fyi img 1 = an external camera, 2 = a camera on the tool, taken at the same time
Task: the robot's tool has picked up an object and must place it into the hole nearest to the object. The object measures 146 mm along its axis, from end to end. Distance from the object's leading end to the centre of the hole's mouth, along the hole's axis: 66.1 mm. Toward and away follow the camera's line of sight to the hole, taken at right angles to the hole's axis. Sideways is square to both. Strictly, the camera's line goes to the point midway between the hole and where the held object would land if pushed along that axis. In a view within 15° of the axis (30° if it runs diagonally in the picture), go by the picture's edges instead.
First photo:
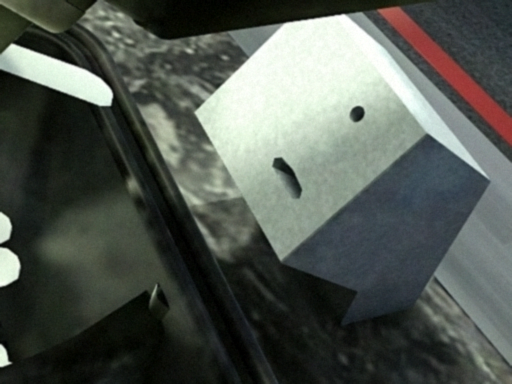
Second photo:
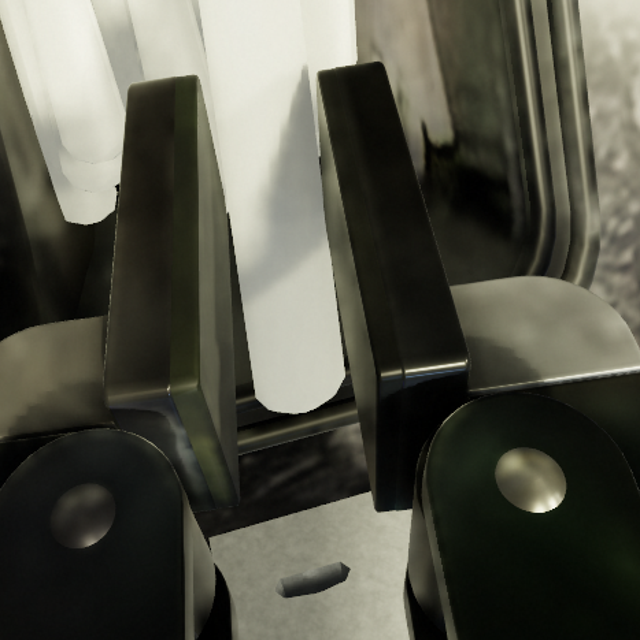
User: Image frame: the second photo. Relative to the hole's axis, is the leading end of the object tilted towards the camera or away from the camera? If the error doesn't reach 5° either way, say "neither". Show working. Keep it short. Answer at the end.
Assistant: If it were straight, the object would be seen about 28° from end-on
It's seen about 35° from end-on
Its back end leans 35 - 28 = 7° away from the camera, so its leading end points towards the camera
Answer: Towards
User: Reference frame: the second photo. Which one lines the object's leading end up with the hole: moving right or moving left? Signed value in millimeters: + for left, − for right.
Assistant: 5.2
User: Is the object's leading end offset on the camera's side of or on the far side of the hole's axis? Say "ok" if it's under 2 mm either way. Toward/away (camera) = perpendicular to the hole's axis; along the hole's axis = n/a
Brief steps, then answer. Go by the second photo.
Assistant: The second photo: leading end at (305, 408), hole at (313, 581)
The first photo: leading end at (109, 92), hole at (287, 176)
Let g be the gap along the axis, d the offset away from the second photo's camera, and s the offset to the right in the second photo
s ≈ 5.2 mm
In the second photo it looks 22.8 mm out along the axis: 0.28 g + 0.96 d - 0.05 s = 22.8
In the first photo it looks 45.6 mm out along the axis: 0.61 g + 0.37 d + 0.7 s = 45.6
Solving: g = 65.9 mm, d = 4.8 mm
Answer: Far side
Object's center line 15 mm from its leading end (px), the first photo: (55, 73)
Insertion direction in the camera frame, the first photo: [0.57, 0.27, 0.78]
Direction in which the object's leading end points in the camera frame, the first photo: [0.67, 0.19, 0.72]
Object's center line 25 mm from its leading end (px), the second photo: (285, 291)
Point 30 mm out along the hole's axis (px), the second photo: (299, 531)
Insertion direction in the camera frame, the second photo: [0.12, 0.62, 0.78]
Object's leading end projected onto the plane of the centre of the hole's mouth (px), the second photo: (332, 554)
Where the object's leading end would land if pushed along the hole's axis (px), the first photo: (269, 173)
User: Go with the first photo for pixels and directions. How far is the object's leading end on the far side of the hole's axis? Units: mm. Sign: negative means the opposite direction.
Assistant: 6.7
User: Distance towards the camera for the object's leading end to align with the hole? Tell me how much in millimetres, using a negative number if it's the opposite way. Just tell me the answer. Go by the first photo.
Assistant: 6.7
